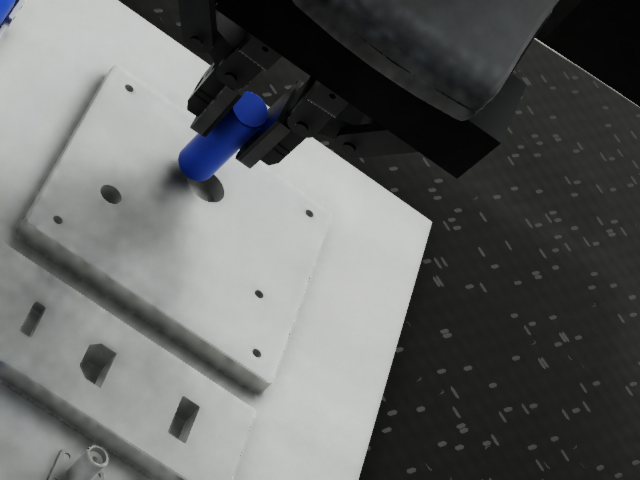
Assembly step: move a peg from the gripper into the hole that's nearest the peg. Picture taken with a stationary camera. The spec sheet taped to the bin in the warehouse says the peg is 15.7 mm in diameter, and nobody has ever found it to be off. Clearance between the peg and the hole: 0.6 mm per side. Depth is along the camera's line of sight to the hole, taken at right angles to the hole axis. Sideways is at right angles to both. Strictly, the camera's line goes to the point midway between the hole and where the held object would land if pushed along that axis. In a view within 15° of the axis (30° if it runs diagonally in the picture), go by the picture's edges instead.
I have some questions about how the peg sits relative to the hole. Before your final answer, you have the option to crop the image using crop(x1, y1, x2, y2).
crop(120, 50, 330, 260)
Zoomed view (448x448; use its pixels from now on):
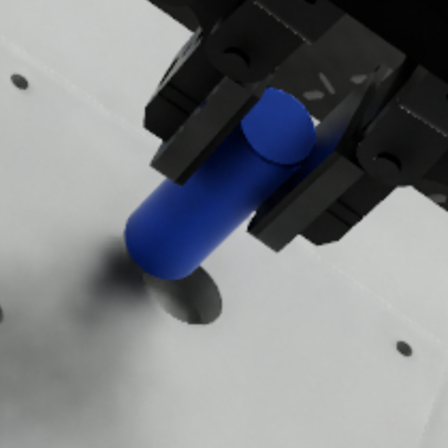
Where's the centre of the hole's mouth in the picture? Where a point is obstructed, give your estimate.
(182, 287)
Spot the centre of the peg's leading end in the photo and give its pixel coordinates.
(161, 242)
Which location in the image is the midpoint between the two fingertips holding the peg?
(249, 156)
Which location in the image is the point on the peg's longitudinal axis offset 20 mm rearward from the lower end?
(207, 196)
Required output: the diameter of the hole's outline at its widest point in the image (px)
92
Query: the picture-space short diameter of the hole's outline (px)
56
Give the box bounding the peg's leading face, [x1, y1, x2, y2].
[123, 204, 199, 281]
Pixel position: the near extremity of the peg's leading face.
(138, 268)
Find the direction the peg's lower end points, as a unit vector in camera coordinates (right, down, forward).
[-0.47, 0.39, 0.79]
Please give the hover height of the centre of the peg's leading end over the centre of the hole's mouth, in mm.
5.5
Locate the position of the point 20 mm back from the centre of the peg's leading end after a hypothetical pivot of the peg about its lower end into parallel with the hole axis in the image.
(217, 177)
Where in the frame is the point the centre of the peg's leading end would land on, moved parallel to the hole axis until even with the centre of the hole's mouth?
(146, 260)
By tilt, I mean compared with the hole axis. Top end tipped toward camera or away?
toward
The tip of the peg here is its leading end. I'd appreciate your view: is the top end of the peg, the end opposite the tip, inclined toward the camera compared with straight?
Yes
